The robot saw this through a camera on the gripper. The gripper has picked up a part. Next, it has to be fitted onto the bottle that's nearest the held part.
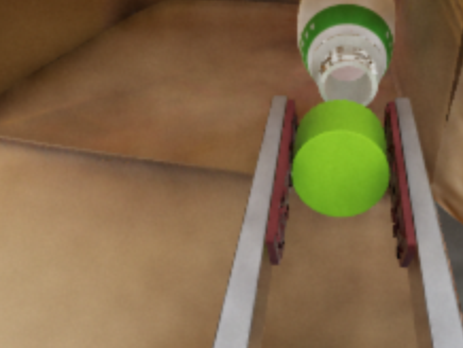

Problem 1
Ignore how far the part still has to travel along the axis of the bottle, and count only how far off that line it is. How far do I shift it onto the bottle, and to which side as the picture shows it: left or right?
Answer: 3.4 mm to the right
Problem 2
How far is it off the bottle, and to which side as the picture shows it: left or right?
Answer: 3.4 mm to the left
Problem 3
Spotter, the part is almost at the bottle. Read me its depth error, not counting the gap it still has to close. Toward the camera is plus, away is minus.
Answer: -3.1 mm
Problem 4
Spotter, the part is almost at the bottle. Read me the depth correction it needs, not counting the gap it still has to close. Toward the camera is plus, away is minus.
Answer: +3.1 mm
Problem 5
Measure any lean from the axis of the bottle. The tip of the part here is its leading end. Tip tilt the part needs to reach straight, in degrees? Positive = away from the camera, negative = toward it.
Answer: -8°
